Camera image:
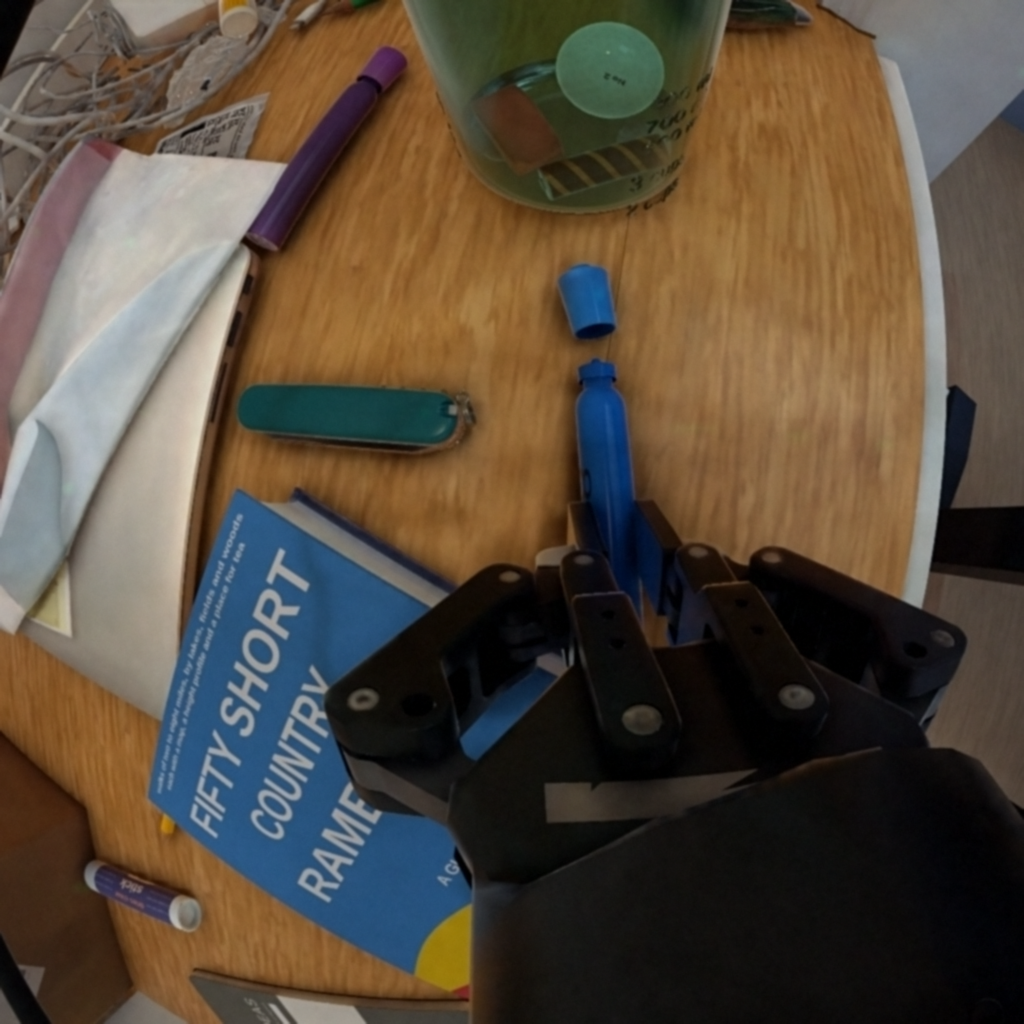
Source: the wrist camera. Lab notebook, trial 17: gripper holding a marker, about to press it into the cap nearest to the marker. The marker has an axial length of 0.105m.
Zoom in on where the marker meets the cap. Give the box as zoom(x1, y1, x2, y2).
zoom(480, 270, 670, 460)
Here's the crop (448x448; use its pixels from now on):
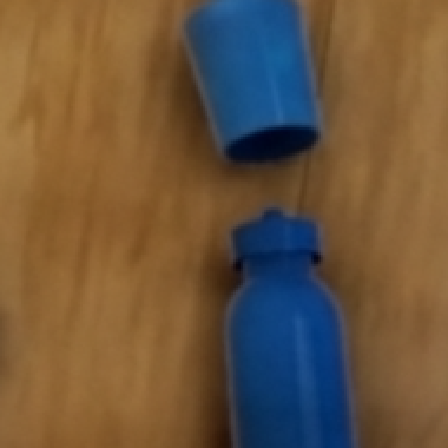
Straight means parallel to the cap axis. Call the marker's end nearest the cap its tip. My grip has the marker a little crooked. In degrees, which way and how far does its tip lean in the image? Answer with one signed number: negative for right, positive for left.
-6°
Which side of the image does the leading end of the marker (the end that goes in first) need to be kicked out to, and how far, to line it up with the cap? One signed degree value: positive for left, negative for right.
6°
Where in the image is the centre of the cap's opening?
(272, 145)
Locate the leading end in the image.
(271, 207)
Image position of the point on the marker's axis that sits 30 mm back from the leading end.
(292, 411)
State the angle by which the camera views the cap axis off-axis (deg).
70 deg
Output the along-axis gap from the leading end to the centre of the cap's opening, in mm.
9.5 mm
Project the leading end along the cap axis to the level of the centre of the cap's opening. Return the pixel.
(258, 147)
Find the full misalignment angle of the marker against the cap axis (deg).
6 deg
